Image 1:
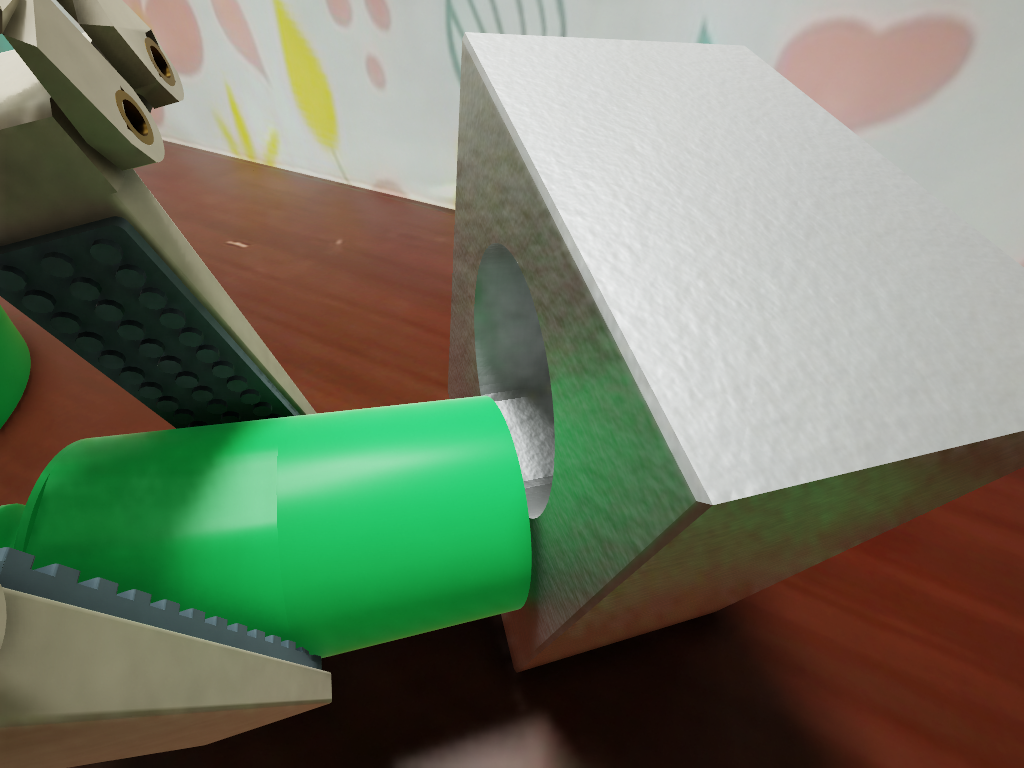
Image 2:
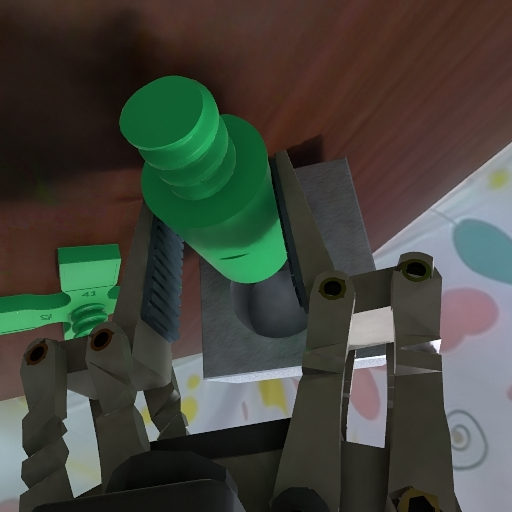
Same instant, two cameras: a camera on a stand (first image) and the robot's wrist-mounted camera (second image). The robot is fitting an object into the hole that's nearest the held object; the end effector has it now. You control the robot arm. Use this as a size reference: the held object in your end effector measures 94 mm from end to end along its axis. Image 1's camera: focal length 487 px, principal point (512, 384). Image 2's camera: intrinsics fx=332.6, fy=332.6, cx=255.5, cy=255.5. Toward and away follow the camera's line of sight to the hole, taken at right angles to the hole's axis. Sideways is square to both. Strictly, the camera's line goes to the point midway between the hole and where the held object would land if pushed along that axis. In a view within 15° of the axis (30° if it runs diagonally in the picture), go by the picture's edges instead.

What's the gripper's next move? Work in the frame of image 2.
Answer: Swing the object's tail end 3° further from the camera, pivoting on its leading end. Move the object 2.7 cm nearer to the camera. Then guide it straight in.
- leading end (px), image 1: (495, 498)
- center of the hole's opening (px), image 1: (505, 382)
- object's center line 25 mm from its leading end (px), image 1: (367, 520)
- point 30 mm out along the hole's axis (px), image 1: (324, 408)
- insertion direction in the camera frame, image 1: [0.96, -0.14, 0.26]
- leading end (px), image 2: (249, 242)
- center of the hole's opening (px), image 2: (277, 287)
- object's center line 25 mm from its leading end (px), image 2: (236, 222)
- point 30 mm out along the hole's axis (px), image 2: (264, 265)
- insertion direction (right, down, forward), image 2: [0.22, 0.37, 0.90]
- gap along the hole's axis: 0.2 cm
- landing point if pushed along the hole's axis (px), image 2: (250, 244)
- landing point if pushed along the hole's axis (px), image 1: (504, 496)
